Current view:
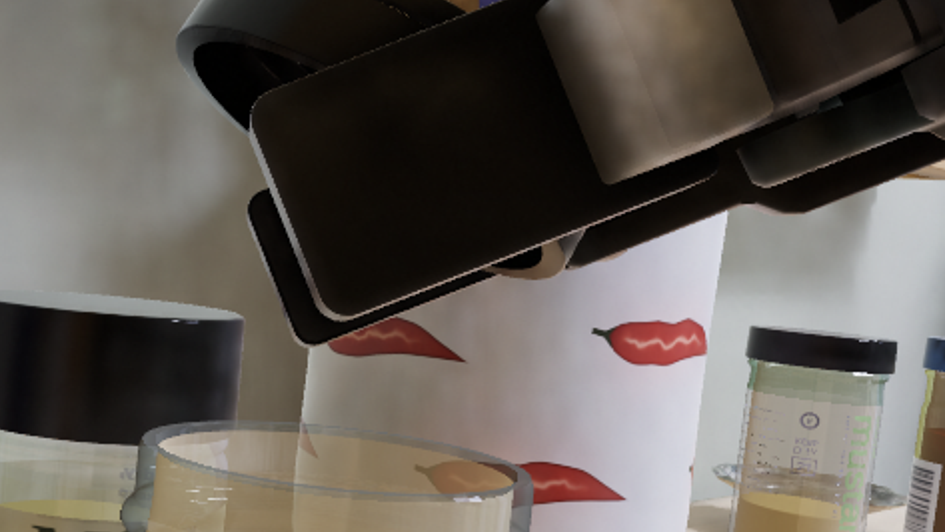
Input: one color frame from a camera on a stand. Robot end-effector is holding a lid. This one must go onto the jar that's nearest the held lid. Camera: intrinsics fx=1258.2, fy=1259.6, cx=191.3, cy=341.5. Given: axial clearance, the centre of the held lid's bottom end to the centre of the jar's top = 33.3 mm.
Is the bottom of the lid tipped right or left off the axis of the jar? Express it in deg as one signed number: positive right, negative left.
-25.5
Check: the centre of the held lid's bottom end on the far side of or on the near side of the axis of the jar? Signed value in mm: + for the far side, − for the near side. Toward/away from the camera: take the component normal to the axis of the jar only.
-0.1
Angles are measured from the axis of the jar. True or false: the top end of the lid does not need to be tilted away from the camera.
True
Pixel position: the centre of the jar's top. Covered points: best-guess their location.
(334, 452)
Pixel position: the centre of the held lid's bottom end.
(362, 161)
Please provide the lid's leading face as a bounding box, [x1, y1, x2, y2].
[174, 26, 563, 280]
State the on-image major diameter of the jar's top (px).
395
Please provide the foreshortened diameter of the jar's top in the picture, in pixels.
65
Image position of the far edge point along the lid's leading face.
(342, 204)
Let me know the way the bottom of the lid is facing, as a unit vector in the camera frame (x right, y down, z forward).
[-0.53, 0.85, -0.06]
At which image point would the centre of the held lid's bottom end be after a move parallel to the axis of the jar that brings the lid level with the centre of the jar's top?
(332, 452)
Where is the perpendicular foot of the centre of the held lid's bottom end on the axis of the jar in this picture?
(364, 161)
